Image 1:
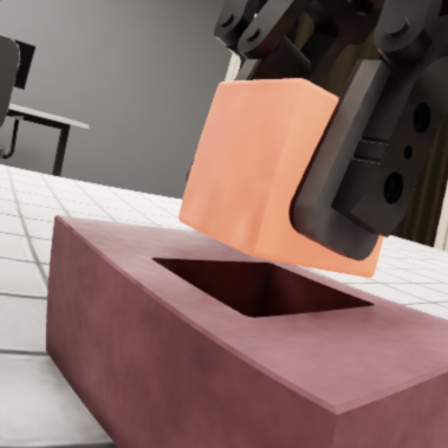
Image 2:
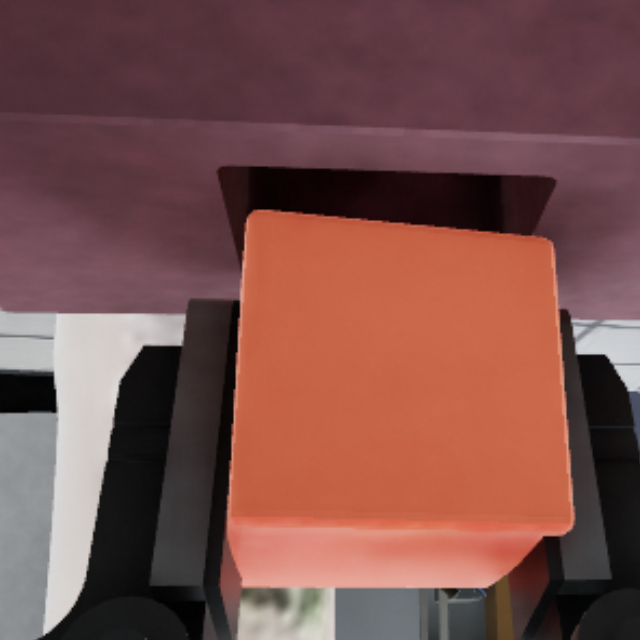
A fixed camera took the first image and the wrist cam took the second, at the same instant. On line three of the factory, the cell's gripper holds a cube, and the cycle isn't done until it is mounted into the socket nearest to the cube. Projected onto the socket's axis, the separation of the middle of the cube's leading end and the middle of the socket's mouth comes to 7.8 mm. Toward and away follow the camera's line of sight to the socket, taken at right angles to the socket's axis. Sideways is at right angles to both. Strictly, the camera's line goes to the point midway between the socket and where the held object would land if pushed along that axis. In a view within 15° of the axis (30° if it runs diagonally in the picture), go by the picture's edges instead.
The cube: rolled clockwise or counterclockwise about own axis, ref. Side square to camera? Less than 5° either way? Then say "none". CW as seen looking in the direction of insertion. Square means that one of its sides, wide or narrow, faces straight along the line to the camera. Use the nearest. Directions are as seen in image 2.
clockwise
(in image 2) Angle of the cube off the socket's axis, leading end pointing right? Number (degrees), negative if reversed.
0.4
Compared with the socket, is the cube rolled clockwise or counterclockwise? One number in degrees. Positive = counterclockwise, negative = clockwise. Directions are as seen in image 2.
-6.8
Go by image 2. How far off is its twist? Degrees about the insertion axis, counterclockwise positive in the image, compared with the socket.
-6.8
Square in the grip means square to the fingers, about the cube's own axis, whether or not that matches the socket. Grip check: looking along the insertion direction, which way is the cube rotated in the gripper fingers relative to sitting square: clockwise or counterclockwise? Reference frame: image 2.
Clockwise
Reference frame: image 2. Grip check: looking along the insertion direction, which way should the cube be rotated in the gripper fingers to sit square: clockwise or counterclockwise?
Counterclockwise
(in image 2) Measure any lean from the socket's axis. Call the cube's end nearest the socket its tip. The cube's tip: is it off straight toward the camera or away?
Away, by 6.3°.
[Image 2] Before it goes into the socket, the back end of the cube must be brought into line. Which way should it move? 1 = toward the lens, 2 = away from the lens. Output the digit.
2
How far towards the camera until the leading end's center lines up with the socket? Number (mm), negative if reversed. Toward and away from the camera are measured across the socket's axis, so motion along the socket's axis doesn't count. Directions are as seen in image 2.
-2
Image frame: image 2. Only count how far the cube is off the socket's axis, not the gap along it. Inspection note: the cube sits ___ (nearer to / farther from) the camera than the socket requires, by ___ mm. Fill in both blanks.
Nearer to, 2 mm
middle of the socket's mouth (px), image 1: (261, 283)
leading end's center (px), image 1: (272, 251)
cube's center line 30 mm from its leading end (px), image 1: (306, 127)
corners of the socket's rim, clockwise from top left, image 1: (148, 257), (269, 262), (377, 305), (249, 318)
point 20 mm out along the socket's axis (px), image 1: (276, 198)
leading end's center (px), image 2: (382, 290)
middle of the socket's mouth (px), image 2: (383, 240)
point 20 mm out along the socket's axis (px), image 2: (385, 385)
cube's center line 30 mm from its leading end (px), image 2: (382, 519)
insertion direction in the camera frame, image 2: [-0.04, -0.96, 0.28]
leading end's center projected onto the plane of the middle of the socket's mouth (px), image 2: (382, 234)
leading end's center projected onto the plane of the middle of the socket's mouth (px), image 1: (266, 283)
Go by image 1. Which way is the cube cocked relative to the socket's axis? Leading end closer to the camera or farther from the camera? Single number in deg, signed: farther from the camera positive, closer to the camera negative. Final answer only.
-4.8
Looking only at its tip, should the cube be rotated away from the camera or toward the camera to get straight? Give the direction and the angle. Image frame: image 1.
Away from the camera, 4.8°
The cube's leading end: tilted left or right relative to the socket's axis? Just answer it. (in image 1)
left
